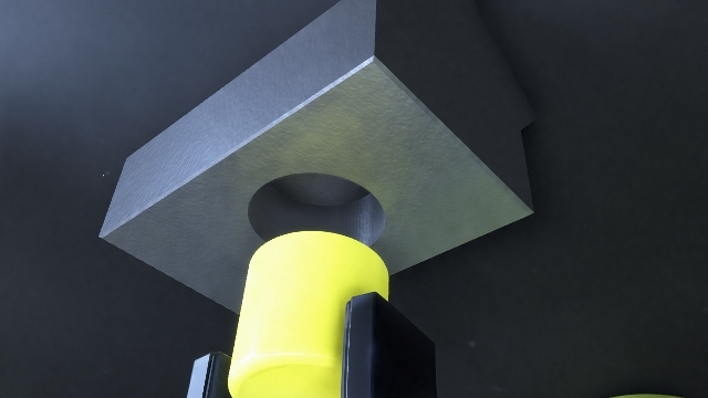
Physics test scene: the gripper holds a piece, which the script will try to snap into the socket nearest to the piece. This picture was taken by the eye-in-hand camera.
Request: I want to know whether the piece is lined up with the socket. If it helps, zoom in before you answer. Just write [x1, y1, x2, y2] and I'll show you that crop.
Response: [210, 58, 550, 398]
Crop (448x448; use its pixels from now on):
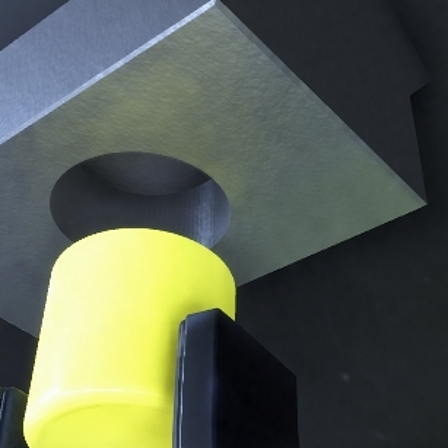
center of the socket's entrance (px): (140, 212)
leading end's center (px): (143, 288)
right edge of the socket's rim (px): (230, 221)
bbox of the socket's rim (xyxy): [49, 151, 230, 264]
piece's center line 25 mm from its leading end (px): (129, 422)
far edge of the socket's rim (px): (135, 264)
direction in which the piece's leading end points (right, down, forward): [0.05, -0.72, 0.69]
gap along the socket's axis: 16 mm
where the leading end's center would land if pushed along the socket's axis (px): (150, 213)
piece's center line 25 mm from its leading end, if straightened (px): (130, 428)
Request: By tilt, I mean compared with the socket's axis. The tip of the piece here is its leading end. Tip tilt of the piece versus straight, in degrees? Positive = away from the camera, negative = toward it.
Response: +4°
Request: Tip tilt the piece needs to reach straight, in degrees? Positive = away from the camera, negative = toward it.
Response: -4°
